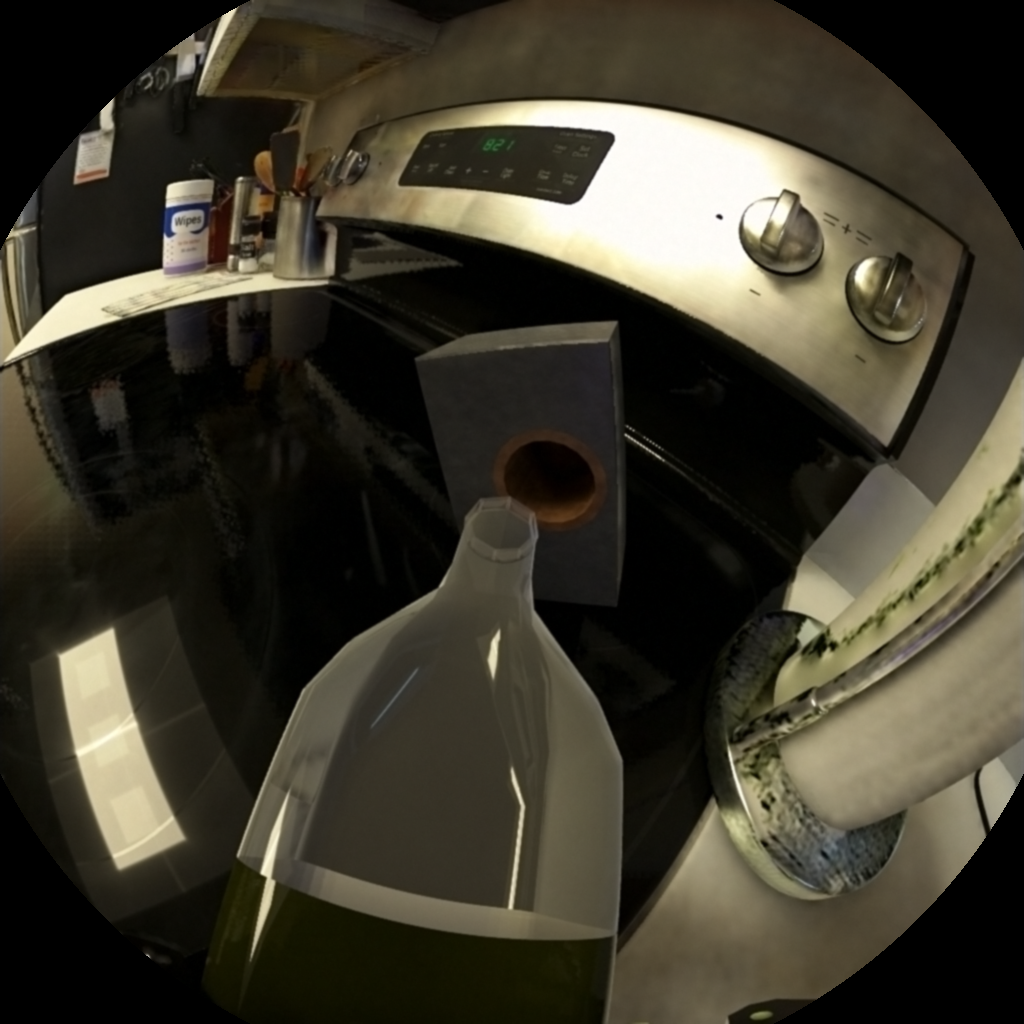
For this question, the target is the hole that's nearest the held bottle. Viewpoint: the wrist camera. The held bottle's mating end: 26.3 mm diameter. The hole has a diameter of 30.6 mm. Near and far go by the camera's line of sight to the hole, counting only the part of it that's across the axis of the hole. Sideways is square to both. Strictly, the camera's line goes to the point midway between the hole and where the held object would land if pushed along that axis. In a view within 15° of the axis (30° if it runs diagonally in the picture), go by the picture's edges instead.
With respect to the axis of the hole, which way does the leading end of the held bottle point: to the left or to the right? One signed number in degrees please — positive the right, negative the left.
-11
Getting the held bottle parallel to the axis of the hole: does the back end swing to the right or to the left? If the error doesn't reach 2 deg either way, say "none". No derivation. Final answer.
left
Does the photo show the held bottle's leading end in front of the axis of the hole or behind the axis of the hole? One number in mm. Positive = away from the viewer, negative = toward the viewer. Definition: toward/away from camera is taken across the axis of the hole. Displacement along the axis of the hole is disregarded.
19.5
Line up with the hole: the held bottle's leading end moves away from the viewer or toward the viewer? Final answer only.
toward
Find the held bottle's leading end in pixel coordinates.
(501, 525)
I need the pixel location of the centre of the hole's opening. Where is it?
(548, 483)
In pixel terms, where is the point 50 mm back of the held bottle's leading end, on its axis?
(475, 649)
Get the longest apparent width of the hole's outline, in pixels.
93 px
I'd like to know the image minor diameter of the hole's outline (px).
78 px
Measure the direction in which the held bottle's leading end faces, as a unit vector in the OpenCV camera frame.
[0.12, -0.60, 0.79]
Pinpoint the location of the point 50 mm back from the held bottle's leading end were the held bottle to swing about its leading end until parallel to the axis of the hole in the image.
(439, 638)
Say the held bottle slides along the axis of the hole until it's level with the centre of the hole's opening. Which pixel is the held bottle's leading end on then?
(507, 515)
